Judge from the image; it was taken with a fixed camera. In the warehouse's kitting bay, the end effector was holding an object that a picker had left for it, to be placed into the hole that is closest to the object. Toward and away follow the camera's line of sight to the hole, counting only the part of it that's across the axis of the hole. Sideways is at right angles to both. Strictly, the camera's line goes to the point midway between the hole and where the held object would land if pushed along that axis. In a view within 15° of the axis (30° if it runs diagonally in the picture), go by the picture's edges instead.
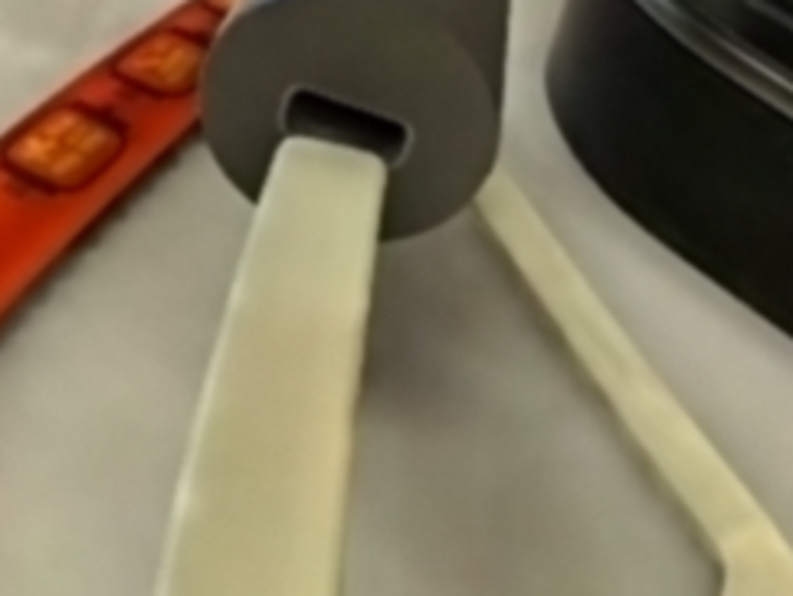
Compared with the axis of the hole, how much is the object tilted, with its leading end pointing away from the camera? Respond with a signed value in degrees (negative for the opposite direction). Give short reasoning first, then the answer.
If it were straight, the object would be seen about 39° from end-on
It's seen about 34° from end-on
Its back end leans 39 - 34 = 5° nearer to the camera, so its leading end points further from the camera
Answer: 5
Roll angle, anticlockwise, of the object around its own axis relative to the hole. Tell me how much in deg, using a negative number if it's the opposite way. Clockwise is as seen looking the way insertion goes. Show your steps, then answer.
Across its leading end, its midline runs from [283, 142] to [385, 165]
Matched to the hole, that would run from [284, 137] to [383, 170]
So it's rolled about 7° anticlockwise
Answer: 7
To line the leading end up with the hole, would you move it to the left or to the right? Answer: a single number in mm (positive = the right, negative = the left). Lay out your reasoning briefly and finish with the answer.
Leading end at [334, 154], hole at [344, 128]
Gap along the axis ≈ 3.8 mm
Pushed straight in, it lands at [342, 126]
Its miss has a component of 3.1 px to the left
Scale that way ≈ 11.31 px/mm
Offset = 3.1 / 11.31 = 0.3 mm
Answer: 0.3
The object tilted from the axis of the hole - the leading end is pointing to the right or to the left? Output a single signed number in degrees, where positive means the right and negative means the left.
-1
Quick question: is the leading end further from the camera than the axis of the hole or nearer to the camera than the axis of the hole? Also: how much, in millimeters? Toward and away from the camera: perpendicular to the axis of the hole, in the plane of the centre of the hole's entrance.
0.0 mm
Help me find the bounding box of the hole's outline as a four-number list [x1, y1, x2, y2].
[279, 84, 412, 169]
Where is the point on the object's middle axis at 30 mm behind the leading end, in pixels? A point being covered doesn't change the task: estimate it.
[275, 429]
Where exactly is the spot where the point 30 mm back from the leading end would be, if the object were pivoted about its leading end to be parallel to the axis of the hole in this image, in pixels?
[262, 454]
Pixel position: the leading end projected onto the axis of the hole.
[337, 155]
